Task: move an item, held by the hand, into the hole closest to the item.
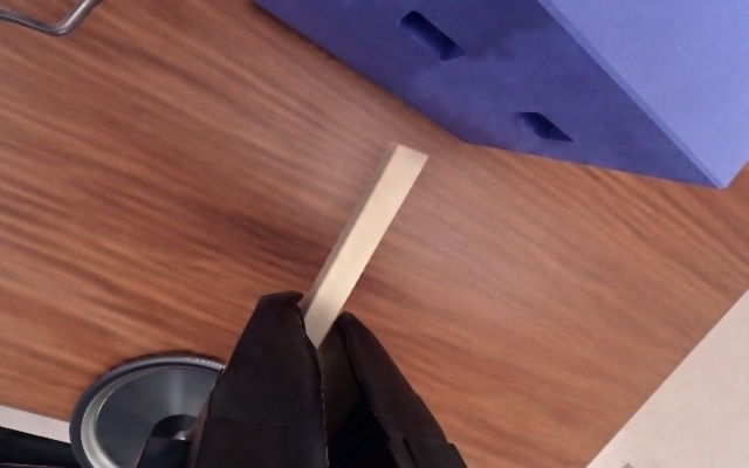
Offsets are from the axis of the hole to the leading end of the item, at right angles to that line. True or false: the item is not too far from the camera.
False

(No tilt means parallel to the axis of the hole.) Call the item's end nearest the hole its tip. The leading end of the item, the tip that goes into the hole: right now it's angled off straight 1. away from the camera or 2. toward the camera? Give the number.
1

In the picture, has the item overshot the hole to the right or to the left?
It has overshot to the right.

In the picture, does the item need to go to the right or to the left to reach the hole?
It needs to go to the left.

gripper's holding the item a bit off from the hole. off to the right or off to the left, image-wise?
to the right
